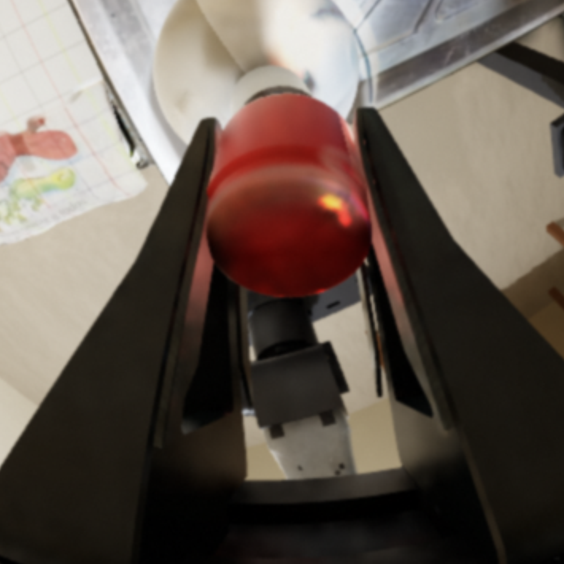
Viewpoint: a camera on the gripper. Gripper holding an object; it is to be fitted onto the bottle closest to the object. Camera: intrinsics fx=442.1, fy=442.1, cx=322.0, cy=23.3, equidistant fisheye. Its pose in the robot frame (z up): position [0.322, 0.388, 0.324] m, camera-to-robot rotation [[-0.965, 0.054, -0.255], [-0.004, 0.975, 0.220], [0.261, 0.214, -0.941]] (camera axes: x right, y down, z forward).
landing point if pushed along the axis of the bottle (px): (272, 116)
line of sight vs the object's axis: 30°
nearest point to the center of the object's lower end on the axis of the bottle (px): (295, 165)
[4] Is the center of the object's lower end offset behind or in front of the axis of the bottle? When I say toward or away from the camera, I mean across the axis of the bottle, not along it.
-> in front
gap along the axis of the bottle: 19 mm
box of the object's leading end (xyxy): [220, 90, 354, 205]
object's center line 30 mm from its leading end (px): (290, 251)
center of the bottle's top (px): (279, 127)
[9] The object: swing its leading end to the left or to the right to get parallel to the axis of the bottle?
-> left
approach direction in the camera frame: [-0.26, -0.21, 0.94]
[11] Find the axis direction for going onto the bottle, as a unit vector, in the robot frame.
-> [0.00, 0.00, -1.00]
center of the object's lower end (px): (287, 152)
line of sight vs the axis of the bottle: 28°
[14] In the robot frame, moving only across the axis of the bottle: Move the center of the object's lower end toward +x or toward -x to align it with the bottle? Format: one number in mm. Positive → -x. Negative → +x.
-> 2
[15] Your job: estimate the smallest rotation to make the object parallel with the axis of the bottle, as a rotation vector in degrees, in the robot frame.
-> [1, -10, 0]
